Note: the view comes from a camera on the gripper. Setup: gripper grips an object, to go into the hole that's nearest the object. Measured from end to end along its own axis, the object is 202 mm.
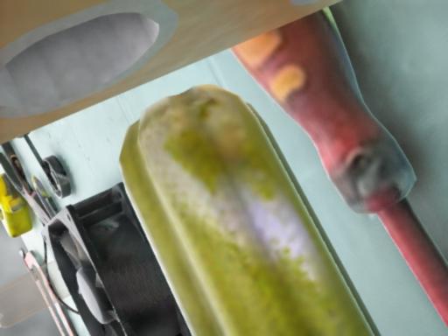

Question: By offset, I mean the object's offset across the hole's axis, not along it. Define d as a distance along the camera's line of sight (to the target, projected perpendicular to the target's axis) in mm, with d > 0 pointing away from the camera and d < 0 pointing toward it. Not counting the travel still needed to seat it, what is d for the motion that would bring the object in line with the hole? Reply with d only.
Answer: -2.7
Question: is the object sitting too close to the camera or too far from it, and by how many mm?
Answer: too far from the camera, 2.7 mm
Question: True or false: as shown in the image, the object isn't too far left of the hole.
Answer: True
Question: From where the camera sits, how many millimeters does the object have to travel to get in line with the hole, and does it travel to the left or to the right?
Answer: 7.8 mm, to the left
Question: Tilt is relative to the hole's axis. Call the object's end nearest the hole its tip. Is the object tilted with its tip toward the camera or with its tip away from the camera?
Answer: It's tilted 9° with its tip away from the camera.
